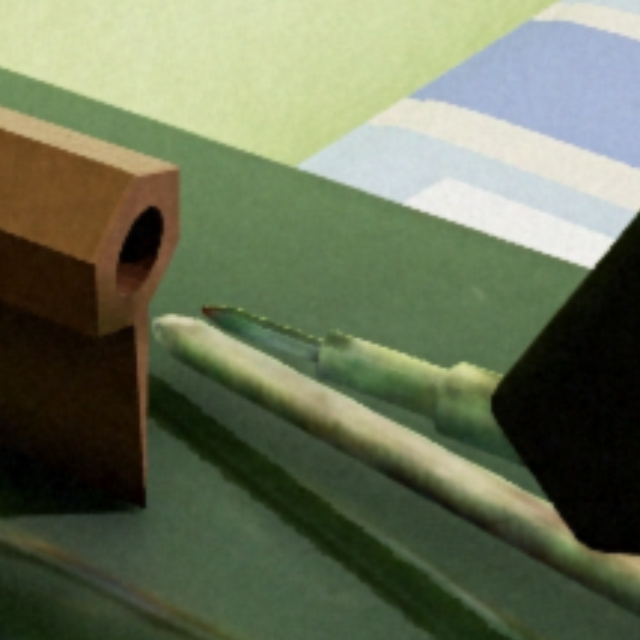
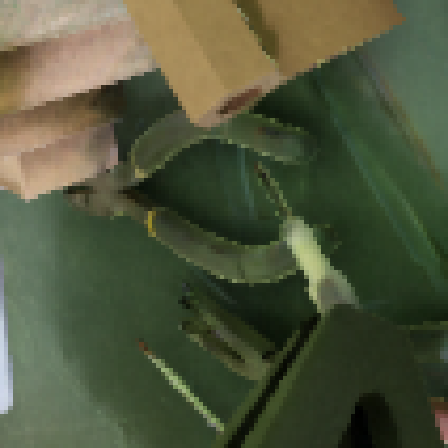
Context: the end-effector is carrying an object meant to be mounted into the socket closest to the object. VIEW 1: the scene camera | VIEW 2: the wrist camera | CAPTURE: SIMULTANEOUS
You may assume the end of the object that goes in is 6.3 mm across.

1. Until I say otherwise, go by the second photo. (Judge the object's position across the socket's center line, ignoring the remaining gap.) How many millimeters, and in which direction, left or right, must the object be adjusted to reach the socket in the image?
3.0 mm, right

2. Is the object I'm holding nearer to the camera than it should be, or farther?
It's farther than it should be.

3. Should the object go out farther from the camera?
No
